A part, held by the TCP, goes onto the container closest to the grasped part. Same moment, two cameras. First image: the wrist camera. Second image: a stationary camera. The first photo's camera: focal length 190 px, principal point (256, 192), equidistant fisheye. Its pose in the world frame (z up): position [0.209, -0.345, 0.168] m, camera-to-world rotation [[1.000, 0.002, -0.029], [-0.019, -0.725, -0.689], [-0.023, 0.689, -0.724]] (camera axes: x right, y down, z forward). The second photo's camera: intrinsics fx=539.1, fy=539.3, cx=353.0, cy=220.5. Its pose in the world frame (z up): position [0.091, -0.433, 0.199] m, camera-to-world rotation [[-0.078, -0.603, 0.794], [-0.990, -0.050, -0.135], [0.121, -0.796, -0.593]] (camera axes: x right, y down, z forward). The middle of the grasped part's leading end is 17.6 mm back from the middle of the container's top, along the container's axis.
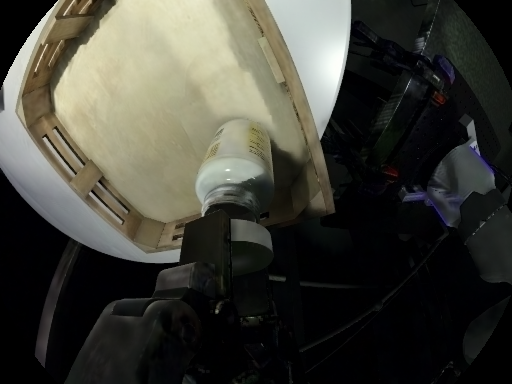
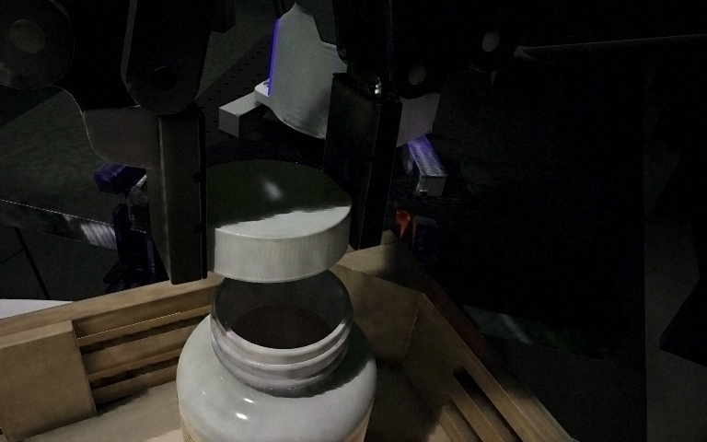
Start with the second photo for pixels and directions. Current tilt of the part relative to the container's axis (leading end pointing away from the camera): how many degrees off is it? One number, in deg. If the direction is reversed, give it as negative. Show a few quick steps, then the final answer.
If it were straight, the part would be seen about 51° from end-on
It's seen about 59° from end-on
Its rear end leans 59 - 51 = 8° away from the camera, so its leading end points towards the camera
Answer: -8
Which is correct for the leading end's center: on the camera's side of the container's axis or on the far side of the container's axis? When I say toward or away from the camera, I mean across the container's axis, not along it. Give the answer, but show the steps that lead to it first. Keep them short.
The second photo: leading end at (266, 234), container at (282, 299)
The first photo: leading end at (233, 242), container at (229, 221)
Let g be the gap along the axis, d the offset away from the second photo's camera, and s the offset to the right in the second photo
s ≈ -4.7 mm
In the second photo it looks 15.4 mm out along the axis: 0.7 g + 0.71 d + 0.02 s = 15.4
In the first photo it looks 3.3 mm across the axis (right is positive): 0.98 d + 0.21 s = 3.3
Solving: g = 17.7 mm, d = 4.4 mm
Answer: far side
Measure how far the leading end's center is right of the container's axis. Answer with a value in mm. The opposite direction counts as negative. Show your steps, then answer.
Leading end at (266, 234), container at (282, 299)
Gap along the axis ≈ 17.6 mm
Pushed straight on, it lands at (264, 287)
Its miss has a component of 18.4 px left
Scale that way ≈ 3.9 px/mm
Offset = 18.4 / 3.9 = 4.7 mm
Answer: -4.7
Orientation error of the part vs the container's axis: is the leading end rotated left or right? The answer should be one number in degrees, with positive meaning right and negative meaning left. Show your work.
Leading end at (266, 234)
10 mm back along its center line: (268, 197)
If it were straight, that would be at (267, 200)
The difference has a component of 0.1 px right
At about 4.36 px/mm, that's 0.1 / 4.36 = 0.0 mm
Its rear end leans asin(0.0 / 10) = 0° that way
Answer: 0
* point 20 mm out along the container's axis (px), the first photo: (225, 250)
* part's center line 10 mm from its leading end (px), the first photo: (233, 259)
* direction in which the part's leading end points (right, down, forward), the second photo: [-0.11, 0.87, 0.49]
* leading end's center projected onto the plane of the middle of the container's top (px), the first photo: (236, 216)
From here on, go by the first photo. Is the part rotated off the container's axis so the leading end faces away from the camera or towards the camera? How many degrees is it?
1° away
